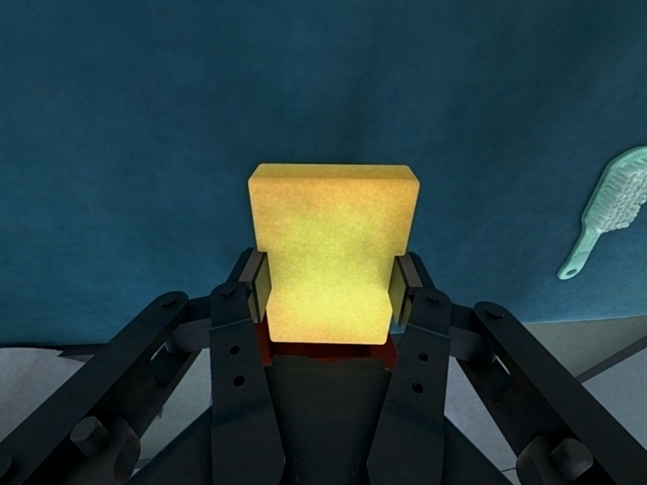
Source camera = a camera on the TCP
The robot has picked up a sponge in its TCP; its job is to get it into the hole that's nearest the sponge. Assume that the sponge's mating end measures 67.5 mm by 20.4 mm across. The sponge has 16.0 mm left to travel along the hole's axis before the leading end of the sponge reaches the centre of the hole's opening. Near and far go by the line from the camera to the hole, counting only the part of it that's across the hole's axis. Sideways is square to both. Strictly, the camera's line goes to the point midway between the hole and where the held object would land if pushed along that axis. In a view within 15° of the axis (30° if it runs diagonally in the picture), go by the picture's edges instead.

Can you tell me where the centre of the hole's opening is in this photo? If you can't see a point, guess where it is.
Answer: (321, 341)

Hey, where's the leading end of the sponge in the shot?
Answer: (328, 330)

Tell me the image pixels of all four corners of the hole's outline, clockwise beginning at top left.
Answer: (268, 327), (363, 327), (372, 356), (269, 359)

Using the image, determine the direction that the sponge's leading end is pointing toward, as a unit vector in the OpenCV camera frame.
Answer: [0.01, 0.83, 0.56]

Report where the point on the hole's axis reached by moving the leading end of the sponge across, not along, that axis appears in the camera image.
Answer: (328, 328)

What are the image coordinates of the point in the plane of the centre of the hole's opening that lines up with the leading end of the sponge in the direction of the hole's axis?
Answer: (320, 343)

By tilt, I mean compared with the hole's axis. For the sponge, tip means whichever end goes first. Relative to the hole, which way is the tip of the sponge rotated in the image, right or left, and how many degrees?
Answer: Right, 18 degrees

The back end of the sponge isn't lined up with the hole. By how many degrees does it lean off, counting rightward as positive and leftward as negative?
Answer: -18°

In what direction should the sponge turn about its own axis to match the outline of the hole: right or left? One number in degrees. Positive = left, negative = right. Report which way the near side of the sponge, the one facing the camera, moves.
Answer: -13

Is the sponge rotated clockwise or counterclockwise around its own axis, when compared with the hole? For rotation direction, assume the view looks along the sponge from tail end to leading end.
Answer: clockwise

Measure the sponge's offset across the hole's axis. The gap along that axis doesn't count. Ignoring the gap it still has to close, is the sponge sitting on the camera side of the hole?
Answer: Yes
